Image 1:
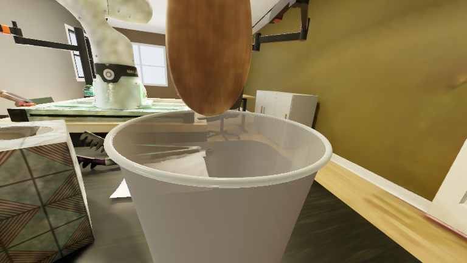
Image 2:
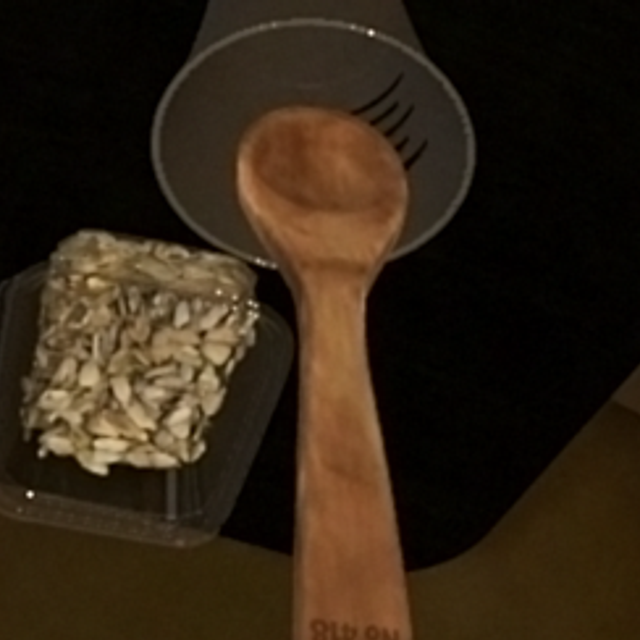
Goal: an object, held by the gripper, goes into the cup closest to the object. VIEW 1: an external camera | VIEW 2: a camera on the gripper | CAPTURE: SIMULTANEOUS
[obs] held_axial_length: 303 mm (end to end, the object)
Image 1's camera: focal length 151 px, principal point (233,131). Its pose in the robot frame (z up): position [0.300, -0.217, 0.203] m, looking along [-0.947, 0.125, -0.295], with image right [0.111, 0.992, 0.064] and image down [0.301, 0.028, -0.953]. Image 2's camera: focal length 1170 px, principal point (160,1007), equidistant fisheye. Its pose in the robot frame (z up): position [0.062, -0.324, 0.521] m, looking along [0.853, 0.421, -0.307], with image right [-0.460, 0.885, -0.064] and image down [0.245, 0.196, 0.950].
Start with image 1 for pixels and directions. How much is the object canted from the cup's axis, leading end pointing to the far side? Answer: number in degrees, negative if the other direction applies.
-3

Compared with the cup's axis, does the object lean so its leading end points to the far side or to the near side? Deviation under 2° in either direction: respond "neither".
near side

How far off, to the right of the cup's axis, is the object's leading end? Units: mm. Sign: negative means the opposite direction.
-8

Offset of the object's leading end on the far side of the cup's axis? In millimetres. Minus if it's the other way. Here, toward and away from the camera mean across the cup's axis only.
14

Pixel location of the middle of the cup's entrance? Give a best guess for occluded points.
(225,125)

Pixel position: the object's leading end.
(210,115)

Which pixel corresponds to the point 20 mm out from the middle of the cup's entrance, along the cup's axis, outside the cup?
(227,85)

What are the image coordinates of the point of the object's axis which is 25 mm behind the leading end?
(210,71)

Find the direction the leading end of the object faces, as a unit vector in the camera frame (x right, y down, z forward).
[-0.03, 0.97, 0.24]

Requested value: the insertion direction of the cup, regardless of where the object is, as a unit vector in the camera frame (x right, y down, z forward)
[-0.06, 0.95, 0.30]

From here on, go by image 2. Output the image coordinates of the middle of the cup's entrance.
(313,155)

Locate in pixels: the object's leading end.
(316,115)

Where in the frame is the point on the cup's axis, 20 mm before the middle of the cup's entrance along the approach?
(315,187)

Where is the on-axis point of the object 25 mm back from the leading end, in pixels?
(319,149)

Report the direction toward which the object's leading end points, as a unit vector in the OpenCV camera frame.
[0.06, -0.93, 0.37]

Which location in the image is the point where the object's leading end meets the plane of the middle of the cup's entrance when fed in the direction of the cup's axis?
(315,112)

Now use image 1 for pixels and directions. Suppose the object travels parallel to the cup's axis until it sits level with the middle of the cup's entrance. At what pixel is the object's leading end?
(210,118)

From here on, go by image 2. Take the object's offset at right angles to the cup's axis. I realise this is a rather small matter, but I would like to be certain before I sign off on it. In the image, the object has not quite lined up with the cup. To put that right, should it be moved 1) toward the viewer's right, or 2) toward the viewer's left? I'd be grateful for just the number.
2

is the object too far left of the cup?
no

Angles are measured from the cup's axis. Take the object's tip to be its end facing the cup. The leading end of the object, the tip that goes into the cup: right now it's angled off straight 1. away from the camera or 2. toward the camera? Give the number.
1

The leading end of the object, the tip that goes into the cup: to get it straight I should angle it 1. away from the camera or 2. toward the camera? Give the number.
2
